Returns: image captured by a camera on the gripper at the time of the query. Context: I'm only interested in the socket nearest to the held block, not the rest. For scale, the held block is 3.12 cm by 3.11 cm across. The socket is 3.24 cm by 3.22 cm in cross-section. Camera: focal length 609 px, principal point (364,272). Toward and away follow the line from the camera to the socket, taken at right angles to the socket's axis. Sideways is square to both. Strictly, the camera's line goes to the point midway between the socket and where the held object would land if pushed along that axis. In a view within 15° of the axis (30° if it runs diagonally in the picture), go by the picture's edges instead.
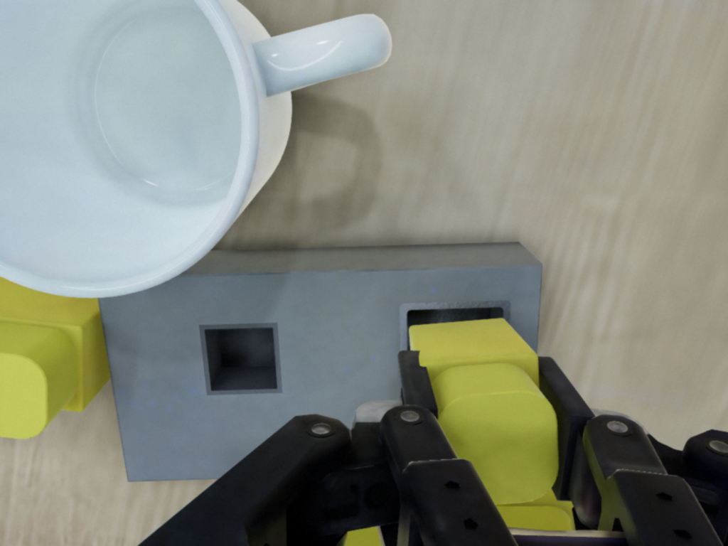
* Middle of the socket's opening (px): (454,353)
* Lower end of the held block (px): (459,367)
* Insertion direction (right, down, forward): [-0.02, -0.29, 0.96]
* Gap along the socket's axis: 10.2 mm
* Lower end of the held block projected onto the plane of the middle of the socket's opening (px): (454,354)
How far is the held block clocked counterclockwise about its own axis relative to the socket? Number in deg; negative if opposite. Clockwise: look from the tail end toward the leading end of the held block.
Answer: 3
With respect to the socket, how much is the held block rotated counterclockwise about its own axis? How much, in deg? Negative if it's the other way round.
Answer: 3
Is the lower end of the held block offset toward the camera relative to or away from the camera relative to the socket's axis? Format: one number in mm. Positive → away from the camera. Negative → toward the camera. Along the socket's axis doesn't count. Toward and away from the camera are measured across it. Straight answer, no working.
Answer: 0.6
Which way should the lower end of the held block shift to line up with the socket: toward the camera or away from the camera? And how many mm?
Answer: 0.6 mm toward
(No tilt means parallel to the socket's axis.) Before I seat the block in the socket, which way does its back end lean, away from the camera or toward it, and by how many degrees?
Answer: Toward the camera, by 7 degrees.
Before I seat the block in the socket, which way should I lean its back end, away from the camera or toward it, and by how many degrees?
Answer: Away from the camera, by 7 degrees.
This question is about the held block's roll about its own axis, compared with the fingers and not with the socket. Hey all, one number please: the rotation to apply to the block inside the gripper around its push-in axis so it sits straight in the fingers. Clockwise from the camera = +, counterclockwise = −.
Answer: 7°
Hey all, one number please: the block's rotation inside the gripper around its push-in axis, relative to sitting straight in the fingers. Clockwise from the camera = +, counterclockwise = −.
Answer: -7°
